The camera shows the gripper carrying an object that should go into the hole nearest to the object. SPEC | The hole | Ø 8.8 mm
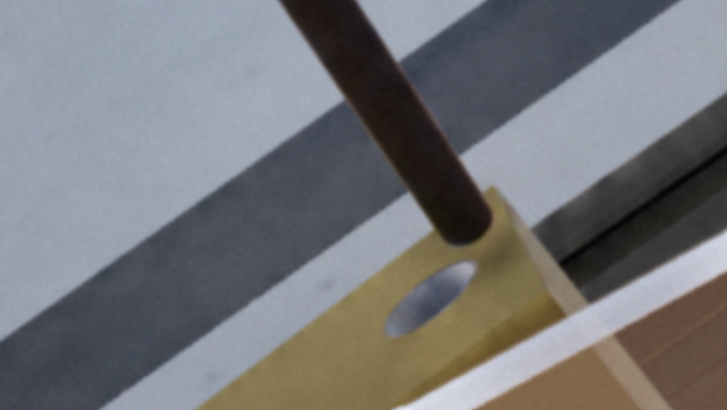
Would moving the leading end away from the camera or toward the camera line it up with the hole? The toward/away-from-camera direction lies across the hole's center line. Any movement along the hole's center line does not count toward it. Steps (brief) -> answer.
Leading end at [475, 236], hole at [430, 298]
Gap along the axis ≈ 2.4 mm
Pushed straight in, it lands at [492, 257]
Its miss has a component of 6.7 px toward the camera
Scale that way ≈ 3.8 px/mm
Offset = 6.7 / 3.8 = 1.8 mm
Answer: away
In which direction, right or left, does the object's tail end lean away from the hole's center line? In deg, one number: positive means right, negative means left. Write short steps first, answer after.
Leading end at [475, 236]
10 mm back along its center line: [411, 141]
If it were straight, that would be at [403, 145]
The difference has a component of 8.9 px right
At about 12.16 px/mm, that's 8.9 / 12.16 = 0.7 mm
Its tail end leans asin(0.7 / 10) = 4° that way, so its leading end points left
Answer: 4
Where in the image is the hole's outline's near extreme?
[440, 311]
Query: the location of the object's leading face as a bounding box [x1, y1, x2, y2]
[450, 217, 500, 254]
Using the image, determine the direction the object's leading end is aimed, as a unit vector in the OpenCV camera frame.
[0.51, 0.80, 0.32]
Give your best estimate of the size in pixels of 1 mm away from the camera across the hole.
3.8
